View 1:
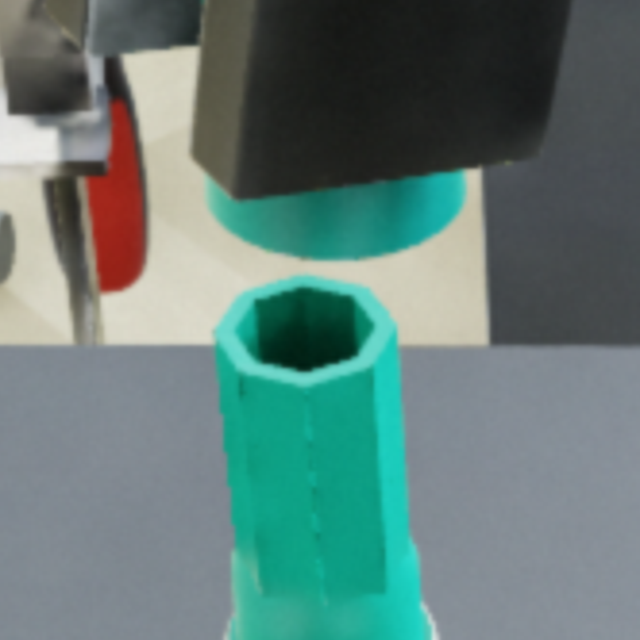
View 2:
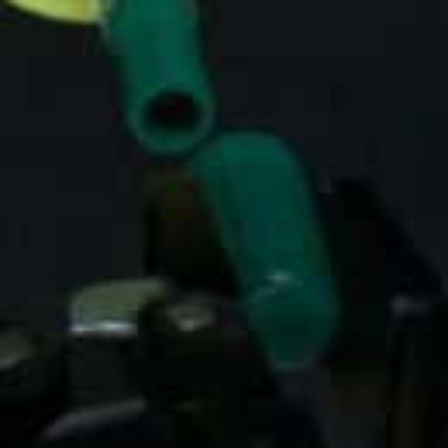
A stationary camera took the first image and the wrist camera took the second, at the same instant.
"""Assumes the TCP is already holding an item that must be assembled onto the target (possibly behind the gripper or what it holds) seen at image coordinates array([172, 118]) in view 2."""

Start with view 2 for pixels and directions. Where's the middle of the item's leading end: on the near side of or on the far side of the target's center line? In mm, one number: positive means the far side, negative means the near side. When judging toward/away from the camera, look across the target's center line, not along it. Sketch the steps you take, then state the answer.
View 2: leading end at (239, 186), target at (172, 118)
View 1: leading end at (331, 191), target at (304, 328)
Let g be the gap along the axis, d the offset away from view 2's camera, and s the offset to the right in view 2
s ≈ 6.9 mm
In view 2 it looks 11.4 mm out along the axis: 0.53 g + 0.85 d - 0.03 s = 11.4
In view 1 it looks 9.0 mm out along the axis: 0.78 g - 0.42 d - 0.46 s = 9.0
Solving: g = 17.2 mm, d = 2.9 mm
Answer: 2.9
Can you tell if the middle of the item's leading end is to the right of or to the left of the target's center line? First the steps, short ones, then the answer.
Leading end at (239, 186), target at (172, 118)
Gap along the axis ≈ 17.1 mm
Pushed straight on, it lands at (220, 122)
Its miss has a component of 46.0 px right
Scale that way ≈ 6.67 px/mm
Offset = 46.0 / 6.67 = 6.9 mm
Answer: Right
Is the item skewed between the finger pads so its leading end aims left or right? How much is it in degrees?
Right, 1 degree
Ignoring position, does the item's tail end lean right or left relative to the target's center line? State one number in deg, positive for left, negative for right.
0
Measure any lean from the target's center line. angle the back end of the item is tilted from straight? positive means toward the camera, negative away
+4°
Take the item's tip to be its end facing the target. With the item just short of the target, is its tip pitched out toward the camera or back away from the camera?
Back away from the camera
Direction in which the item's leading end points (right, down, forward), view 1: [0.11, 0.86, 0.49]
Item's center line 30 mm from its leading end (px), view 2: (277, 314)
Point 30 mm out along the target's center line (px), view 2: (199, 237)
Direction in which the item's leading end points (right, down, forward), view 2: [0.02, -0.47, 0.88]
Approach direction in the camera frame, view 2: [0.00, -0.53, 0.85]
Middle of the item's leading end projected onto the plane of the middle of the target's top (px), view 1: (346, 388)
